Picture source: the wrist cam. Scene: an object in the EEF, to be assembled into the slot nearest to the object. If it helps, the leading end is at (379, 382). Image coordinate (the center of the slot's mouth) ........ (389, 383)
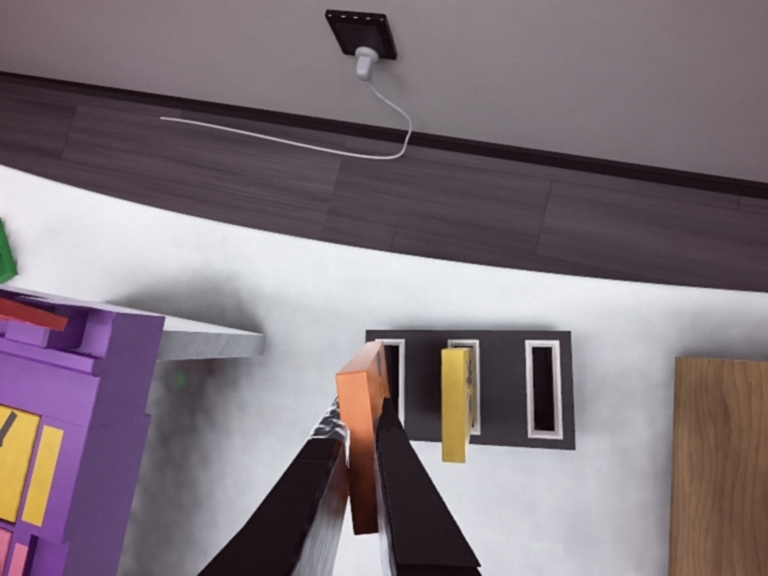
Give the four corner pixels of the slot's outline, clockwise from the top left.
(379, 342), (401, 343), (400, 426), (377, 425)
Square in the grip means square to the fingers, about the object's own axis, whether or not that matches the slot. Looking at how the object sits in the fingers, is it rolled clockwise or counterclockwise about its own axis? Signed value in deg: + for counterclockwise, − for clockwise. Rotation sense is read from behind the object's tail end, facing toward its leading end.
8
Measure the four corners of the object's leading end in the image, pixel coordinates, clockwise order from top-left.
(366, 342), (383, 340), (393, 422), (376, 424)
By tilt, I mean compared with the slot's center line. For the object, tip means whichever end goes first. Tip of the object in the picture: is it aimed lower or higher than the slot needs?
higher
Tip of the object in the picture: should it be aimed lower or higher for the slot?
lower
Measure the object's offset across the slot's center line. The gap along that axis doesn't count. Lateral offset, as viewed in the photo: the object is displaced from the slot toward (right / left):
Right
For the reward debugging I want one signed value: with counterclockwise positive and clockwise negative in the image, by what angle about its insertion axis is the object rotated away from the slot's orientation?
7°
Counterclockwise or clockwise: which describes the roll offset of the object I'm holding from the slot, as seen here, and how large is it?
Counterclockwise, 7°.
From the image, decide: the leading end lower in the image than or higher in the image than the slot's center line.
Higher
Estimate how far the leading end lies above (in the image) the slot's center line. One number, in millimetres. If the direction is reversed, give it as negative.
2.6
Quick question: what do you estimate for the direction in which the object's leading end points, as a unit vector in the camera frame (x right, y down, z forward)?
[0.03, 0.05, 1.00]
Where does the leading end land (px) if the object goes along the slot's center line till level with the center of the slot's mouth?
(391, 378)
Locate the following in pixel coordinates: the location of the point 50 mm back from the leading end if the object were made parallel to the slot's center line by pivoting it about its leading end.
(342, 394)
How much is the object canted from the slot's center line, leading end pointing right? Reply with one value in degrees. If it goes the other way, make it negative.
-11
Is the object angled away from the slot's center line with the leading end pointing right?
No
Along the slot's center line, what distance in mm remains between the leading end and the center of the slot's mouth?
Unclear when looking along the axis: about 4 to 27 mm. A side view would settle it.
